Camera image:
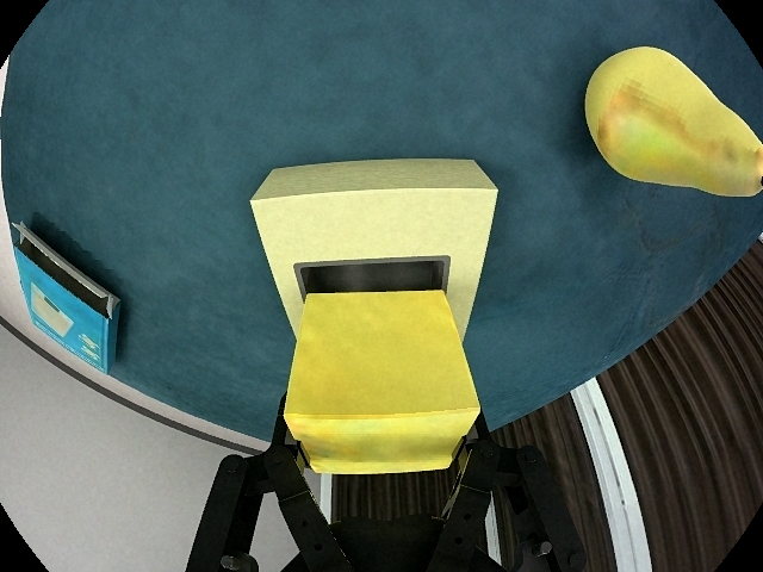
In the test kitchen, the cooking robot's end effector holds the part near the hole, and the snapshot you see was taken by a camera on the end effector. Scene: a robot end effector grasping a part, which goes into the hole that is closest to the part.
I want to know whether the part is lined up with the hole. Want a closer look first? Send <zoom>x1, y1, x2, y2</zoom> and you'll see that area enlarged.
<zoom>180, 130, 550, 500</zoom>
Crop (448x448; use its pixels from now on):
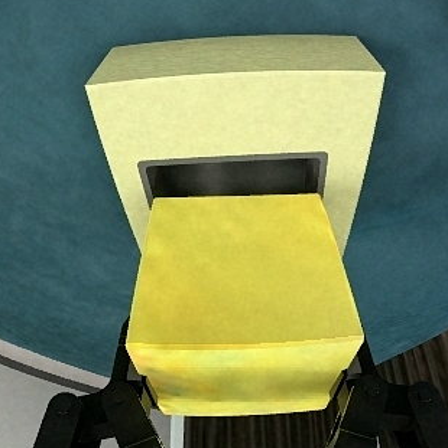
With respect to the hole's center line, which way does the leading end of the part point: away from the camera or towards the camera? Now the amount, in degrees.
4° away
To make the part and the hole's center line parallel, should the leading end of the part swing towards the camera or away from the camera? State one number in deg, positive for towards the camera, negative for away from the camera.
4
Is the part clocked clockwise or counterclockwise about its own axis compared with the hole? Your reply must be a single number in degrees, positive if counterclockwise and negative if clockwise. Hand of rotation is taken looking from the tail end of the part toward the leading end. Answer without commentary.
-2
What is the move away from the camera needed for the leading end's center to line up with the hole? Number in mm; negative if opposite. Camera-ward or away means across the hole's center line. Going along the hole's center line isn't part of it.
-12
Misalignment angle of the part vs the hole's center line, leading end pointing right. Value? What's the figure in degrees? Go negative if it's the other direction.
0
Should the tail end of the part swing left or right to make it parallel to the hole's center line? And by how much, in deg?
0°
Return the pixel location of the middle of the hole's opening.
(236, 221)
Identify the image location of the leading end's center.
(238, 249)
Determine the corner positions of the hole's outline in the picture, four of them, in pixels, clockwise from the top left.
(144, 165), (322, 157), (306, 261), (173, 267)
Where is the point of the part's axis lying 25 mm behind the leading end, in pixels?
(240, 292)
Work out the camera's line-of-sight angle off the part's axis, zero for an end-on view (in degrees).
48
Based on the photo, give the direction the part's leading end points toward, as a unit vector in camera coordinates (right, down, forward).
[-0.04, -0.62, 0.78]
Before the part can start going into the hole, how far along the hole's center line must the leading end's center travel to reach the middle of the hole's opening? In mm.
7 mm
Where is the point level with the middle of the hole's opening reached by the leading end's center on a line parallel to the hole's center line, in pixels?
(238, 237)
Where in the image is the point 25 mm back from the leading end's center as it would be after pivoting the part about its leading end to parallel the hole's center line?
(239, 294)
